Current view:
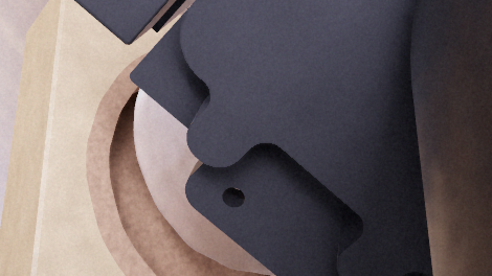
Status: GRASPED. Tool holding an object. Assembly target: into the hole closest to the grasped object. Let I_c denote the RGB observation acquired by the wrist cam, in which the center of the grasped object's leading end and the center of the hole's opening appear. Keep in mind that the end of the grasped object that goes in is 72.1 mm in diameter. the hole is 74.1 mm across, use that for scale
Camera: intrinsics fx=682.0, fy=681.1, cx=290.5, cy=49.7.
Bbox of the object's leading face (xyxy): [131, 22, 364, 275]
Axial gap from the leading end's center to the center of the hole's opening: 18.8 mm
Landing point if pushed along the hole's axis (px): (222, 162)
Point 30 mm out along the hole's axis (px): (292, 140)
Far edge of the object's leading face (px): (341, 90)
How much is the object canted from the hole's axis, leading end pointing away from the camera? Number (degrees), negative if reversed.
5
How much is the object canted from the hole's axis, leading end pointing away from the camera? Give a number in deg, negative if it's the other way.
5
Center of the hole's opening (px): (231, 176)
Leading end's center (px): (258, 139)
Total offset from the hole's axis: 4.8 mm
